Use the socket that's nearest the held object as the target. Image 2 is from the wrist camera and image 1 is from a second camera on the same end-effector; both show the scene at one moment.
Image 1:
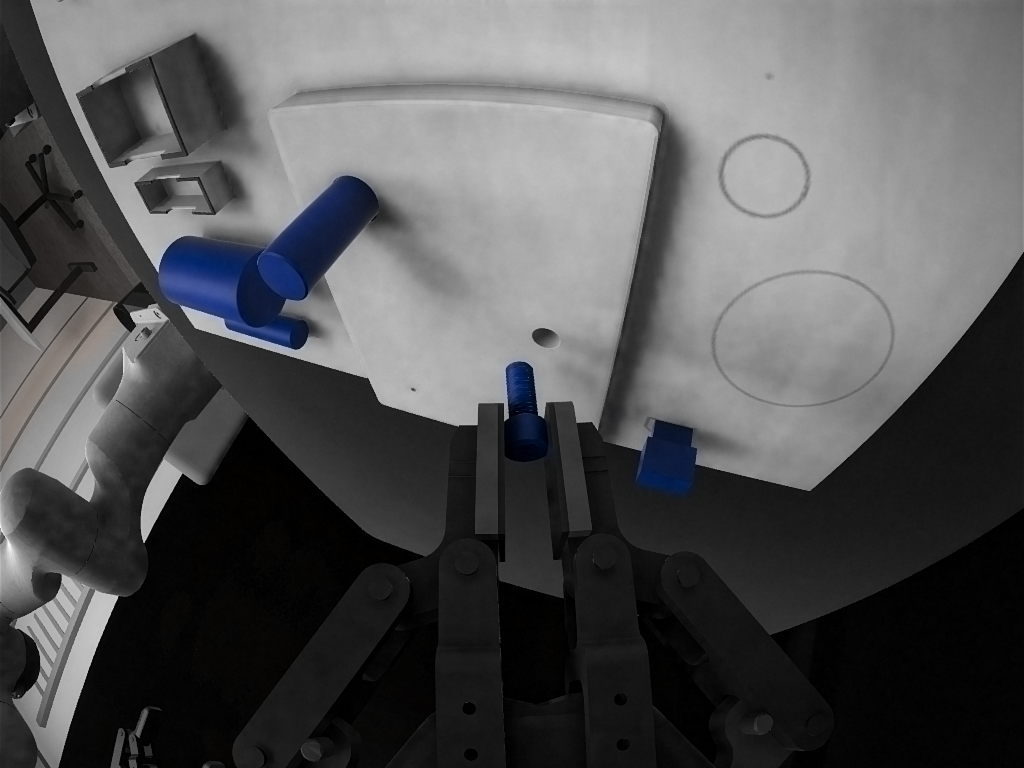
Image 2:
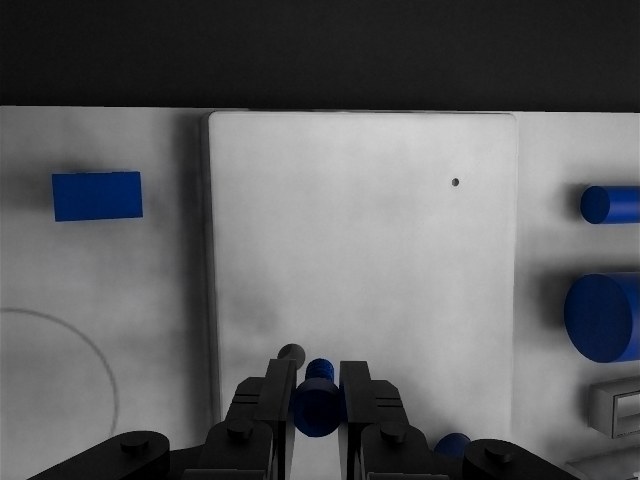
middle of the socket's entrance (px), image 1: [546, 338]
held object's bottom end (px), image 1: [519, 369]
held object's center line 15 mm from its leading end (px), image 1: [523, 411]
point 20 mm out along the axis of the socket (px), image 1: [527, 388]
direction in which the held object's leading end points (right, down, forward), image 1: [-0.06, -0.79, 0.61]
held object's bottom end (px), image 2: [320, 371]
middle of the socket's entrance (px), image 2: [291, 357]
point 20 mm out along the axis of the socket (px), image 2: [312, 379]
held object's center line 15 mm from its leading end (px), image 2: [318, 392]
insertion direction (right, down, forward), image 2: [-0.34, -0.11, 0.93]
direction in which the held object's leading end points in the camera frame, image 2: [0.03, -0.16, 0.99]
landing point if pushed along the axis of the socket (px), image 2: [304, 356]
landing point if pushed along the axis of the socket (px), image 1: [533, 335]

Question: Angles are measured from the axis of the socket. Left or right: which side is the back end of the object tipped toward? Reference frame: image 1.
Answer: Right

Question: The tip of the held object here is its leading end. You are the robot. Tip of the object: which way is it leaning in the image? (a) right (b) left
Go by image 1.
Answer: b

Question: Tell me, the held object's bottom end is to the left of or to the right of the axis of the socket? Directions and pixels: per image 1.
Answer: left

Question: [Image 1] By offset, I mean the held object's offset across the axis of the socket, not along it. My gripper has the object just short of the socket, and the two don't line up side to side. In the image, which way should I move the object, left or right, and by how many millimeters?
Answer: Right, 4.3 mm

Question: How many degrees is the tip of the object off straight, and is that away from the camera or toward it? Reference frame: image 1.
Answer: 7°, away from the camera

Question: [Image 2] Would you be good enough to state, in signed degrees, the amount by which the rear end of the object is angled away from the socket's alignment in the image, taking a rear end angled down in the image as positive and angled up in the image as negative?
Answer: +2°

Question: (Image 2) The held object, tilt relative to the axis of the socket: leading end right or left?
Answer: right

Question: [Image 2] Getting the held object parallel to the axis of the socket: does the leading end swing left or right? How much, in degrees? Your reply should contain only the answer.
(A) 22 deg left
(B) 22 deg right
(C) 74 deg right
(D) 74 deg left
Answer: A
